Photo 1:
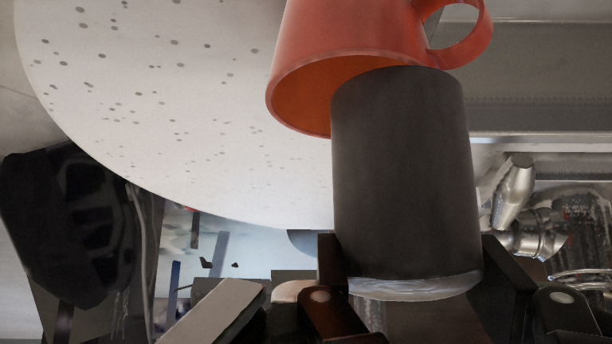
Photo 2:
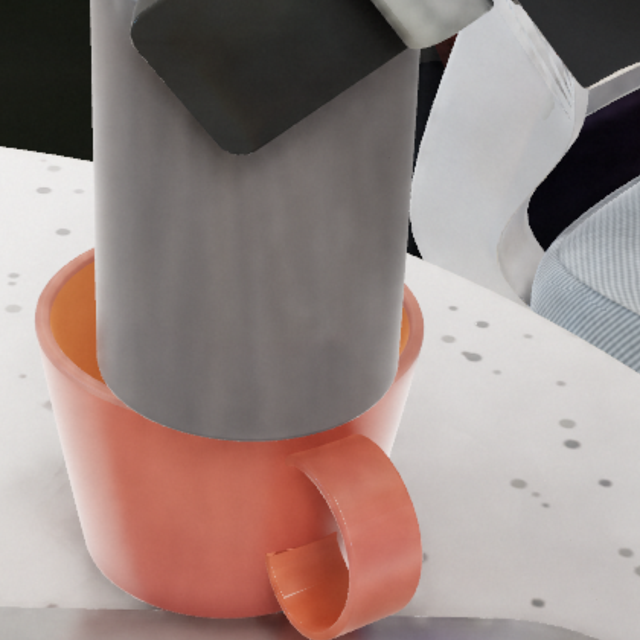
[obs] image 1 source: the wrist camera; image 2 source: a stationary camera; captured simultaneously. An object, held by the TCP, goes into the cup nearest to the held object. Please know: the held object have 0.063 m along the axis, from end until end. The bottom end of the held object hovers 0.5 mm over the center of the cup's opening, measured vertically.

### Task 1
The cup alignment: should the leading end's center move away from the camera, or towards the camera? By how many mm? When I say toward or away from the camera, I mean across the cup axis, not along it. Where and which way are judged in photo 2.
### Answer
13.8 mm away
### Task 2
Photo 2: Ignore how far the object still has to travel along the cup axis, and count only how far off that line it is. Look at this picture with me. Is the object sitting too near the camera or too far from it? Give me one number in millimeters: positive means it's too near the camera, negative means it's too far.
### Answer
+13.8 mm
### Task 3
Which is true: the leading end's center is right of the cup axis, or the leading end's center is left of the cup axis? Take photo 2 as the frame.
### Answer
Right
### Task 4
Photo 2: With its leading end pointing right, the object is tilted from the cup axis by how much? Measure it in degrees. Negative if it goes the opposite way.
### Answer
0
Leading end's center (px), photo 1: x=395, y=100
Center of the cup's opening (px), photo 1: x=352, y=102
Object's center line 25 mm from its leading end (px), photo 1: x=401, y=170
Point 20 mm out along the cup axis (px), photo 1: x=354, y=157
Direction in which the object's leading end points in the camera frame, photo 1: [-0.01, -0.93, 0.38]
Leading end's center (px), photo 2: x=248, y=358
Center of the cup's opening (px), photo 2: x=231, y=311
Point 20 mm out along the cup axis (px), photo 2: x=235, y=192
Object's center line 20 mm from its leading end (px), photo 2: x=251, y=236
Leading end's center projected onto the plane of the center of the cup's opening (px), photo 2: x=248, y=360
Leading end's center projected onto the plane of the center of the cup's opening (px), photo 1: x=395, y=98
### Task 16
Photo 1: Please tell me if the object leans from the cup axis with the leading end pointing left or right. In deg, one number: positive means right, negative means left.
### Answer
-1
